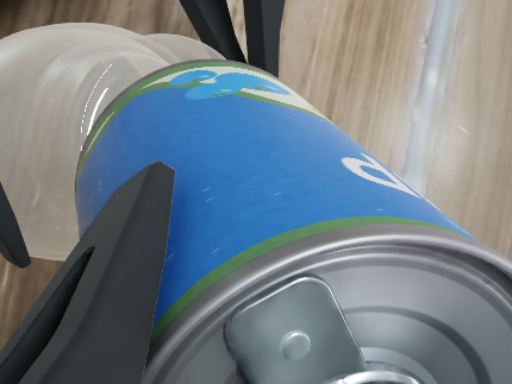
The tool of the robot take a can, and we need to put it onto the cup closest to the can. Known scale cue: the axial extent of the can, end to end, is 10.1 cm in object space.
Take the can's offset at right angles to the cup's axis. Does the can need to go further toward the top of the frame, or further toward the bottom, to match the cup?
Further toward the top

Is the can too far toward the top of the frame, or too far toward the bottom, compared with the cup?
Too far toward the bottom

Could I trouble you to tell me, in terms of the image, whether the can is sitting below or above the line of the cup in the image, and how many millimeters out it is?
Below, 11.7 mm

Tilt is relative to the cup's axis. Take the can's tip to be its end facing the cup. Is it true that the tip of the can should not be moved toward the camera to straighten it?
No

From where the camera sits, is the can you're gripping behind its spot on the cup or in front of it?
In front

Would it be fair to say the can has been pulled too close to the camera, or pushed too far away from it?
pulled

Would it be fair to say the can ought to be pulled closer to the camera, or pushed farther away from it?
pushed

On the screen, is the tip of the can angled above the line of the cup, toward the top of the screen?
Yes
